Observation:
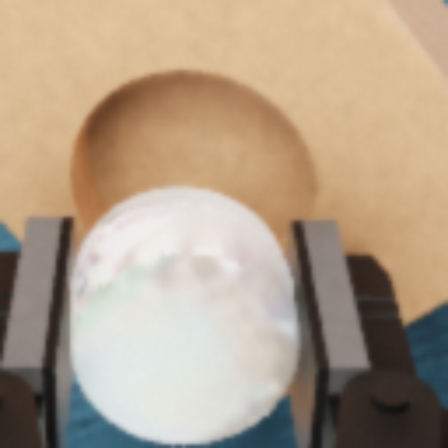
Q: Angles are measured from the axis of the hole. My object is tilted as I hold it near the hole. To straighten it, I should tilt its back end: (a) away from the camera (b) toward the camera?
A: a
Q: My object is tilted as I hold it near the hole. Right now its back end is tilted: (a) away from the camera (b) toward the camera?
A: b
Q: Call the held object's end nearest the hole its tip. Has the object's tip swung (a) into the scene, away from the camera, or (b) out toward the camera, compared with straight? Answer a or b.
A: a
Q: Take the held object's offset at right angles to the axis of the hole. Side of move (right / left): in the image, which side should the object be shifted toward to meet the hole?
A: Left
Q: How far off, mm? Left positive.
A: -2.7 mm
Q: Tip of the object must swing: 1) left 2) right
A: 2
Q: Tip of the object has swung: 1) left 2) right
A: 1
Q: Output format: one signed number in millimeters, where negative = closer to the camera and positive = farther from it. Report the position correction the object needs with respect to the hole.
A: -8.5
